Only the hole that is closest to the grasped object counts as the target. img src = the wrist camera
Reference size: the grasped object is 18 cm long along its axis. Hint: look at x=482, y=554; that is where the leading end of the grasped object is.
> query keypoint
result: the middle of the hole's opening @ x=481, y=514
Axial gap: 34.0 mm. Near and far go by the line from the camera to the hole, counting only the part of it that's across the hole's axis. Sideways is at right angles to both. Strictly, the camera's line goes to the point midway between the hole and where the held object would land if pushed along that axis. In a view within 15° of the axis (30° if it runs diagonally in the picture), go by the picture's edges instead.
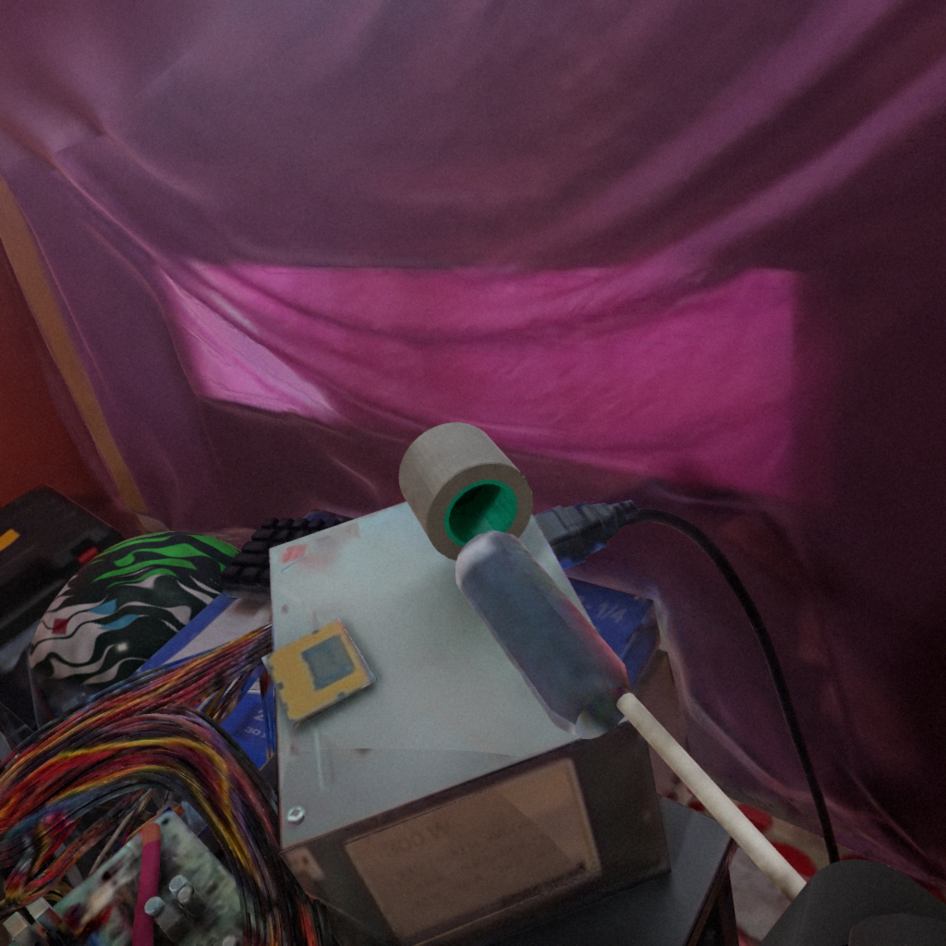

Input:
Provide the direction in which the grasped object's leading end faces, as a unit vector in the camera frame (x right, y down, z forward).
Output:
[-0.46, -0.50, 0.74]
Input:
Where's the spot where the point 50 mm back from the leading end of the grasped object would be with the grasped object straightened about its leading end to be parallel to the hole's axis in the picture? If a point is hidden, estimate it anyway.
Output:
x=556, y=664
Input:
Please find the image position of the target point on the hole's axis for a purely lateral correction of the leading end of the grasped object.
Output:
x=521, y=569
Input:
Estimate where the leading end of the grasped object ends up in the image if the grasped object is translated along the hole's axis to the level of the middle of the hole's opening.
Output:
x=444, y=499
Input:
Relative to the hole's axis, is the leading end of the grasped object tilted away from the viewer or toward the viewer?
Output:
Toward
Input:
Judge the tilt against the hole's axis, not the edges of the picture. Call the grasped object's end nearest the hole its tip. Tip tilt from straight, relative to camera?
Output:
8° toward the camera.
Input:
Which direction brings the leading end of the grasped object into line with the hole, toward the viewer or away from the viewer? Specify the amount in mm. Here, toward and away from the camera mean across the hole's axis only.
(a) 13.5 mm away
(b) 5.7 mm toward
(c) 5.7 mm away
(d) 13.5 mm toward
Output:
a
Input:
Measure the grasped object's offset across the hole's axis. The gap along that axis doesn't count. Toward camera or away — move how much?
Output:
13.5 mm away from the camera.
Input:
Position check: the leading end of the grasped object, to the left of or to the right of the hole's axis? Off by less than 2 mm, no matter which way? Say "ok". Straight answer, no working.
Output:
Left
